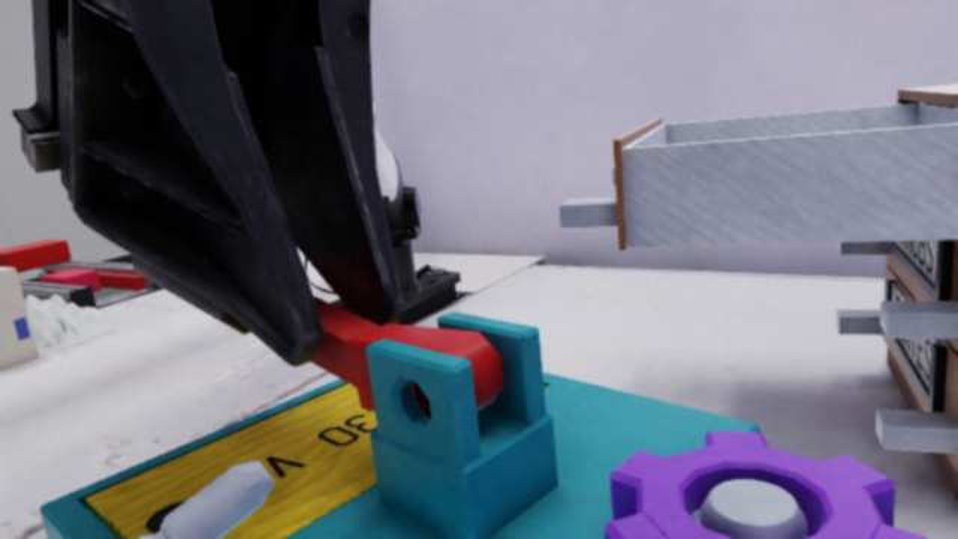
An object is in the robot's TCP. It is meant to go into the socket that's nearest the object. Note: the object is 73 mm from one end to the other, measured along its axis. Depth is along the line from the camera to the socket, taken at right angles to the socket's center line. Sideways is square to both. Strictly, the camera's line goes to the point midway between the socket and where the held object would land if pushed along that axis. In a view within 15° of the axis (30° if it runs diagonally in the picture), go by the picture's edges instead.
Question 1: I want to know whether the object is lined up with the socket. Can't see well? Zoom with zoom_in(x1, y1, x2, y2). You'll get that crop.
zoom_in(100, 139, 500, 539)
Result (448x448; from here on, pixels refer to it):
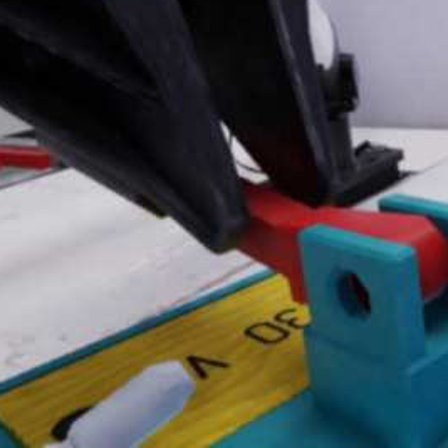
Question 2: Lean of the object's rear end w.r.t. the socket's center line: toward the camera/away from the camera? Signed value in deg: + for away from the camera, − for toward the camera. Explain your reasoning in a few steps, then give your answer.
If it were straight, the object would be seen about 69° from end-on
It's seen about 89° from end-on
Its rear end leans 89 - 69 = 20° away from the camera, so its leading end points toward the camera
Answer: 20
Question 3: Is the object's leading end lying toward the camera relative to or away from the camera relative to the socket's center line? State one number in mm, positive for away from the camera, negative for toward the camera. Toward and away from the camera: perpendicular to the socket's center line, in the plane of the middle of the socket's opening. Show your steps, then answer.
Leading end at (186, 371), socket at (348, 298)
Gap along the axis ≈ 33.1 mm
Pushed straight in, it lands at (345, 293)
Its miss has a component of 0.5 px away from the camera
Scale that way ≈ 2.98 px/mm
Offset = 0.5 / 2.98 = 0.2 mm
Answer: 0.2
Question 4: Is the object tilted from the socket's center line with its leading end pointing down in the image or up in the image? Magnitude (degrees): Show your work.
Leading end at (186, 371)
10 mm back along its center line: (130, 415)
If it were straight, that would be at (125, 401)
The difference has a component of 14.3 px down in the image
At about 6.7 px/mm, that's 14.3 / 6.7 = 2.1 mm
Its rear end leans asin(2.1 / 10) = 12° that way, so its leading end points up in the image
Answer: Up, 12°
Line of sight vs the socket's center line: 57°
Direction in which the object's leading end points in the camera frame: [0.73, -0.54, 0.41]
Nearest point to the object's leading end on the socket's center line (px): (189, 377)
